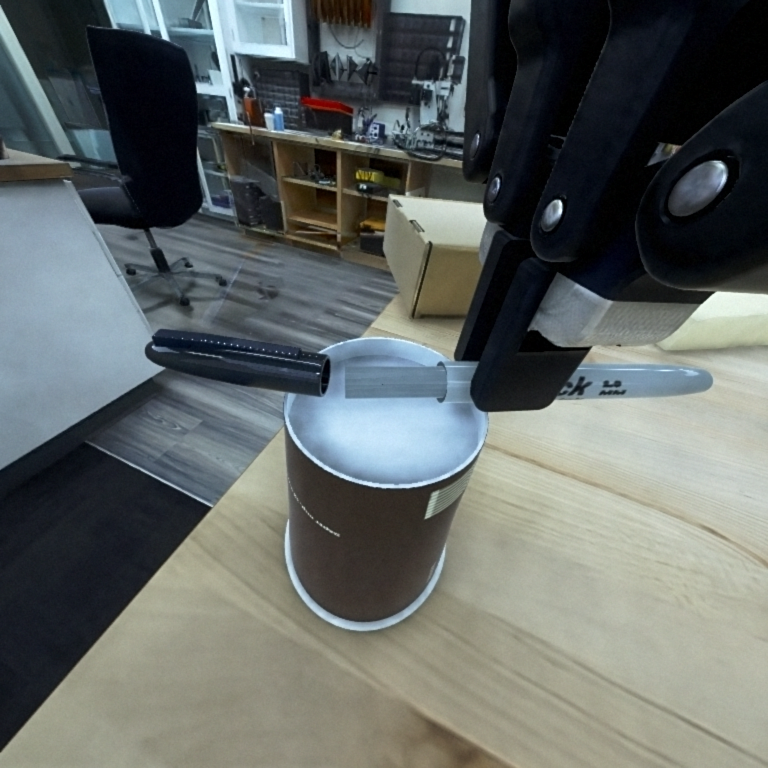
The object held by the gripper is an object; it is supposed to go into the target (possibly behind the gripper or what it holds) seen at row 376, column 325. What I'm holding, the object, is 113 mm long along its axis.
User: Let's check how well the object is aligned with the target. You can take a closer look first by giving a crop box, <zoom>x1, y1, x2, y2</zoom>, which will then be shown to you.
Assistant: <zoom>290, 280, 470, 460</zoom>
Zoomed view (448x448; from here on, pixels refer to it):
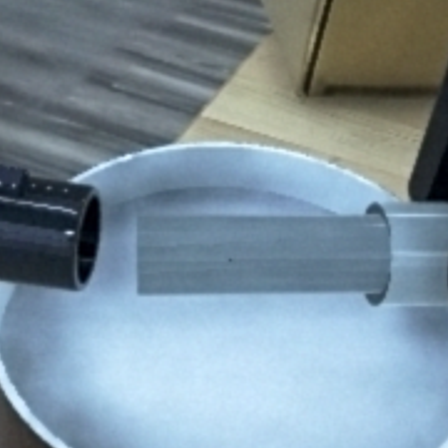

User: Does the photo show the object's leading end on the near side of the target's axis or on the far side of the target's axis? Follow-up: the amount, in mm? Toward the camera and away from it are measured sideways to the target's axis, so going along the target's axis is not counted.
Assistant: near side, 4 mm

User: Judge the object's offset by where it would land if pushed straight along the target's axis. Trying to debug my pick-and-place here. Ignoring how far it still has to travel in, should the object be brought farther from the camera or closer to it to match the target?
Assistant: Farther

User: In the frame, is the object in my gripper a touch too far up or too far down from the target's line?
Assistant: down

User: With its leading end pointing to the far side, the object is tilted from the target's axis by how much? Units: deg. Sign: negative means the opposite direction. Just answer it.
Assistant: -8

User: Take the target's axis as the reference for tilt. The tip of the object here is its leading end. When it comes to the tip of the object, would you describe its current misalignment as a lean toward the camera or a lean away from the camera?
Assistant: Toward

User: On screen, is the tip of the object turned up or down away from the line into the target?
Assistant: down

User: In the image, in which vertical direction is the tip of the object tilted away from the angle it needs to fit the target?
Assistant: Down
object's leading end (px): (137, 255)
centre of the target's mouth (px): (89, 239)
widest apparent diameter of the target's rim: 90 px
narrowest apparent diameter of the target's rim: 20 px
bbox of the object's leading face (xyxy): [136, 214, 138, 296]
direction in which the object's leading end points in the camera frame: [-0.99, 0.01, -0.12]
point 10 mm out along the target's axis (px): (175, 252)

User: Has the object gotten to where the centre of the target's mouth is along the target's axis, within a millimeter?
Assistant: no
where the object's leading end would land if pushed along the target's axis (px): (80, 247)
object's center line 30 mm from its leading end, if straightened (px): (410, 295)
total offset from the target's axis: 4 mm
